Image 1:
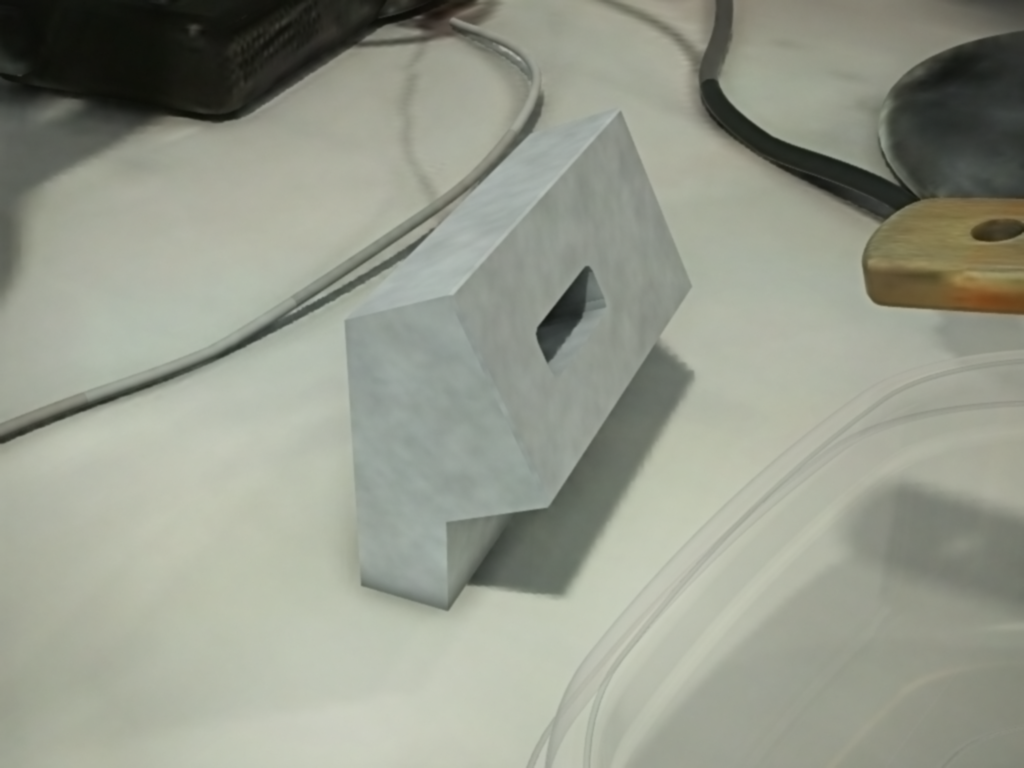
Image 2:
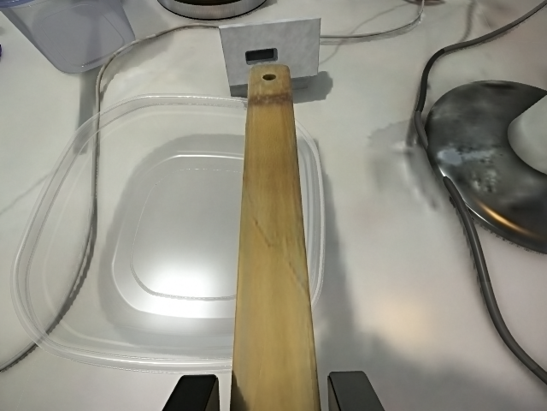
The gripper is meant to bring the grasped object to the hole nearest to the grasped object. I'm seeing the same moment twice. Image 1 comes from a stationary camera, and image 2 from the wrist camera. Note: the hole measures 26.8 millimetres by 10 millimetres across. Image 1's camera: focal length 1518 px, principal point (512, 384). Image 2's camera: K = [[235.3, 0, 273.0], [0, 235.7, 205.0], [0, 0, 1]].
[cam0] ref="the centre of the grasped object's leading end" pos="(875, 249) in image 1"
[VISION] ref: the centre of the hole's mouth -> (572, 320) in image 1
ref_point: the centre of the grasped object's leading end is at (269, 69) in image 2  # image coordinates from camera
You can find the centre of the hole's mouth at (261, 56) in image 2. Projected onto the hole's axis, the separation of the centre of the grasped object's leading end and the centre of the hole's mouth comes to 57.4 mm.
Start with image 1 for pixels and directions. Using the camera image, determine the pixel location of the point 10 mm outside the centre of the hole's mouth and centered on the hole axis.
(622, 309)
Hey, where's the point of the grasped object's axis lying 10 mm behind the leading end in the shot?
(938, 252)
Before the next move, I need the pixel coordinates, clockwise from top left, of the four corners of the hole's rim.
(588, 261), (609, 308), (555, 382), (533, 332)
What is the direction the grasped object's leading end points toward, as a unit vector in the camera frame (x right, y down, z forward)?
[-0.81, -0.10, 0.58]
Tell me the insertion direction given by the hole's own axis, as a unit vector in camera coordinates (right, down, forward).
[-0.83, 0.16, 0.53]
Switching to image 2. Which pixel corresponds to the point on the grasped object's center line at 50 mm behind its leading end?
(269, 113)
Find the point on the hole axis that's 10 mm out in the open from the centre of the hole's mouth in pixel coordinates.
(263, 59)
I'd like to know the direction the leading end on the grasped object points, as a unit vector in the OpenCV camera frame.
[-0.02, -0.80, 0.60]
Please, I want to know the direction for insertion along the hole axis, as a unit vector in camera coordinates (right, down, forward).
[-0.19, -0.65, 0.74]
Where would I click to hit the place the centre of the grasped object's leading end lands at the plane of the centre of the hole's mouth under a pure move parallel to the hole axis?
(257, 53)
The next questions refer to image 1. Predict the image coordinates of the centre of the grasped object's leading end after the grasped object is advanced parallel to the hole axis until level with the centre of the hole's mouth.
(560, 318)
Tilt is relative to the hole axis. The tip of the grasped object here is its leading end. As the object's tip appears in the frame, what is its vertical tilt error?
Tip tilted up
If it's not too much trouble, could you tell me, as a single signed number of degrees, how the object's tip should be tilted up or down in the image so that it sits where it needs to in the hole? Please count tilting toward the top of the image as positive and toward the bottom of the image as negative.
-14°
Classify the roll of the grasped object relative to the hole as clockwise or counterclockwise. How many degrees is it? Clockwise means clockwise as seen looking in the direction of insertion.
clockwise, 1 degree
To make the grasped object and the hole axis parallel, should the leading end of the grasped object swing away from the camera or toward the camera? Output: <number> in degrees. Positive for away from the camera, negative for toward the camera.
-5
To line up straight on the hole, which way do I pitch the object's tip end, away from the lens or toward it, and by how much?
Toward the lens, 5°
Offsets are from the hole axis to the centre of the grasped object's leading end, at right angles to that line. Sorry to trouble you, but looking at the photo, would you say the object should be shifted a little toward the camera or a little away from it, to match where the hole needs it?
away
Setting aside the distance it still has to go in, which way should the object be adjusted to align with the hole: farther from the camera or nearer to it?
Farther
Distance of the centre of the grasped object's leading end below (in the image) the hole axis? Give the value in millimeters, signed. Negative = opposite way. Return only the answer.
-0.8
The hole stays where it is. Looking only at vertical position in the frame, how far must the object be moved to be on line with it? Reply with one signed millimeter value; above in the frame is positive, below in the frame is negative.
-0.8 mm
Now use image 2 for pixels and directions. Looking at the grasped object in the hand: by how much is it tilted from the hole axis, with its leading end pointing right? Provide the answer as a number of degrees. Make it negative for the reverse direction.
9
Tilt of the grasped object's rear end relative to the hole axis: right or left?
left
